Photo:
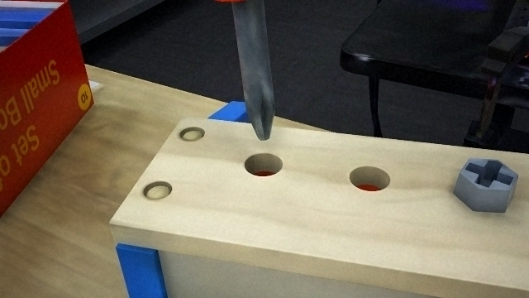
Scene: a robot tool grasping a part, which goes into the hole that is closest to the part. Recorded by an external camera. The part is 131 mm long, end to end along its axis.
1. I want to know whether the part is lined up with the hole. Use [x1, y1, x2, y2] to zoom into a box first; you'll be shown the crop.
[140, 50, 330, 240]
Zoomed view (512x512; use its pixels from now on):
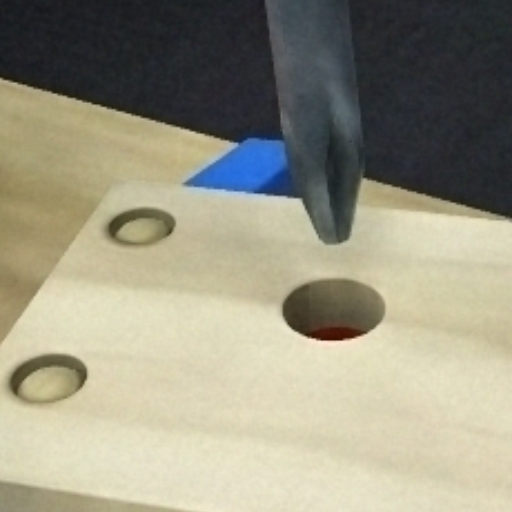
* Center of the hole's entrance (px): (334, 307)
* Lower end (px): (335, 239)
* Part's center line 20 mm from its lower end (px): (318, 102)
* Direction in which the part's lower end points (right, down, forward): [0.11, 0.88, 0.46]
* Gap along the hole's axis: 14 mm
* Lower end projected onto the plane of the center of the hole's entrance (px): (338, 318)
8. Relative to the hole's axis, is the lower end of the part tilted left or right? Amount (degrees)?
4° right
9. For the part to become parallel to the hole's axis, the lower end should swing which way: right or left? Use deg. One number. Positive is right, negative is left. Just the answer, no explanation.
-4
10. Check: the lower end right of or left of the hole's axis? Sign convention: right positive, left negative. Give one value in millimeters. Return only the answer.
1
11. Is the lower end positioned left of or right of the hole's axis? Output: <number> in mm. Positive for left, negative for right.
-1
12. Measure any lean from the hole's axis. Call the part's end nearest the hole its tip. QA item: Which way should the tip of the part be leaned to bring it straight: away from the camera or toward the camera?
The tip should be leaned 8° away from the camera.
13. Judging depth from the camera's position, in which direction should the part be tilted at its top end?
Toward the camera's position
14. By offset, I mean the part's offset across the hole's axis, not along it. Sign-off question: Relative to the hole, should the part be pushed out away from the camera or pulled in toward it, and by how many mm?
Out away from the camera, 3 mm
